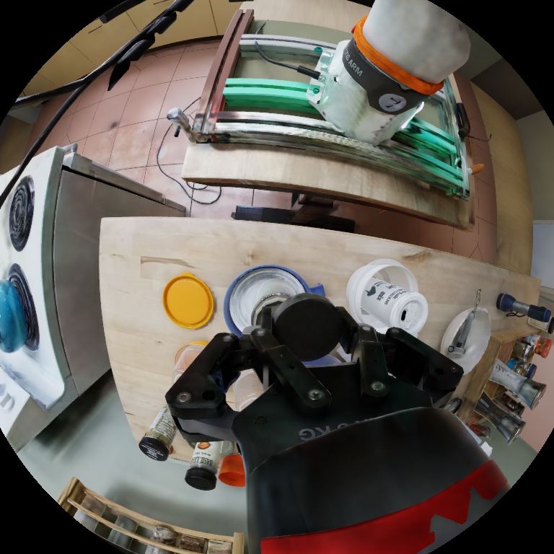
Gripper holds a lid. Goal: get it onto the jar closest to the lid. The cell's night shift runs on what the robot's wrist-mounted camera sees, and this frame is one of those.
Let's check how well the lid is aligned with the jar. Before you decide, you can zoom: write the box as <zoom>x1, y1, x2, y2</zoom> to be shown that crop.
<zoom>200, 270, 370, 440</zoom>
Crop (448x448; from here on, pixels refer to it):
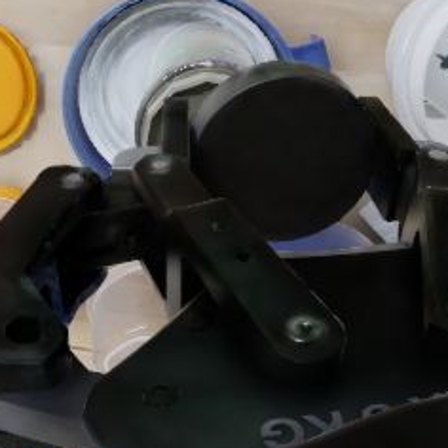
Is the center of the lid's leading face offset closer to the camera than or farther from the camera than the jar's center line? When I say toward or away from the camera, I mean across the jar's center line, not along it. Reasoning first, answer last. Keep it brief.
Leading end at (279, 144), jar at (211, 144)
Gap along the axis ≈ 20.1 mm
Pushed straight on, it lands at (268, 121)
Its miss has a component of 6.0 px closer to the camera
Scale that way ≈ 2.98 px/mm
Offset = 6.0 / 2.98 = 2.0 mm
So: closer
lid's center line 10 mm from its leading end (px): (286, 161)
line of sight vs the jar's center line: 21 degrees
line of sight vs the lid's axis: 28 degrees
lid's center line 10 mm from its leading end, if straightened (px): (285, 158)
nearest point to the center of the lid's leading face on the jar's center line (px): (214, 170)
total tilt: 5 degrees
